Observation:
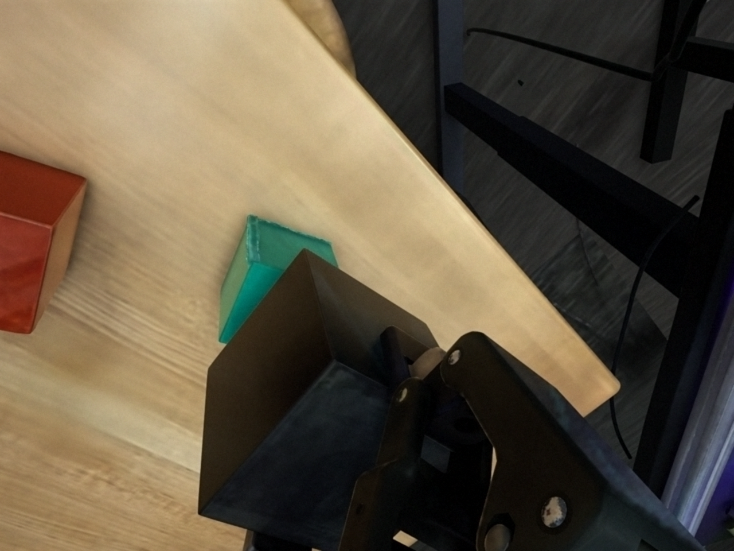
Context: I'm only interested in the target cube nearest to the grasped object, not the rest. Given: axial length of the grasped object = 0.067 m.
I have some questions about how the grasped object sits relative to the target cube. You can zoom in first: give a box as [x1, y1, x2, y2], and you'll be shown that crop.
[160, 200, 490, 530]
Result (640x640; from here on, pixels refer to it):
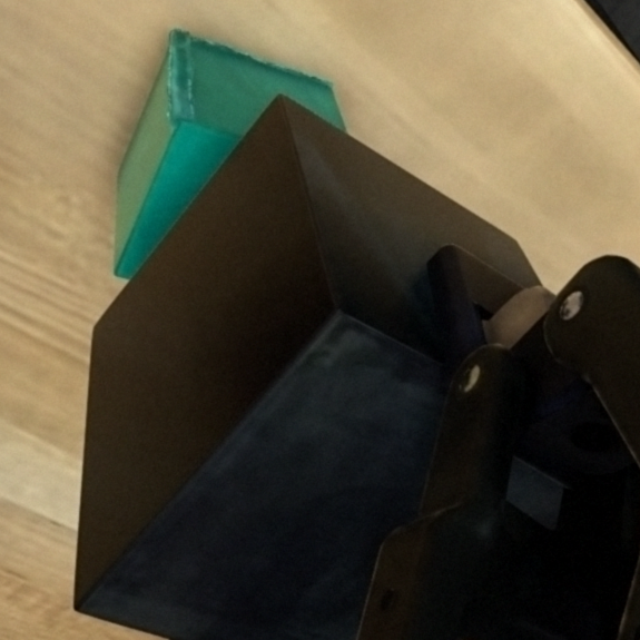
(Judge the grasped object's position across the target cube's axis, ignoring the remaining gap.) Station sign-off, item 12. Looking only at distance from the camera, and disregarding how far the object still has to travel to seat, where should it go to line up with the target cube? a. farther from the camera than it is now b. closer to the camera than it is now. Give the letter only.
b
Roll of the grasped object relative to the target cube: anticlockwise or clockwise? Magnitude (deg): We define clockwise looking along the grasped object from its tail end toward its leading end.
13.7° clockwise
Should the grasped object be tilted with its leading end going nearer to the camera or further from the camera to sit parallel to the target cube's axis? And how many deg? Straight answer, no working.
1.4° nearer
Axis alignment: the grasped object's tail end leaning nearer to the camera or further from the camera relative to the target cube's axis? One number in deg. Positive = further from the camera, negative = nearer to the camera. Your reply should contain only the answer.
-1.4
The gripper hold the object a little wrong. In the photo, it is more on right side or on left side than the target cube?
Right side
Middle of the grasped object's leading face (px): (311, 281)
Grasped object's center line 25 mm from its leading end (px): (329, 358)
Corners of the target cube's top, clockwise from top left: (173, 115), (365, 173), (289, 319), (105, 277)
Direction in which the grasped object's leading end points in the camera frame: [-0.22, -0.48, 0.85]
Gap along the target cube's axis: 21 mm
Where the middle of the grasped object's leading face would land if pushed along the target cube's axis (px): (298, 227)
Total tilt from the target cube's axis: 1.5°
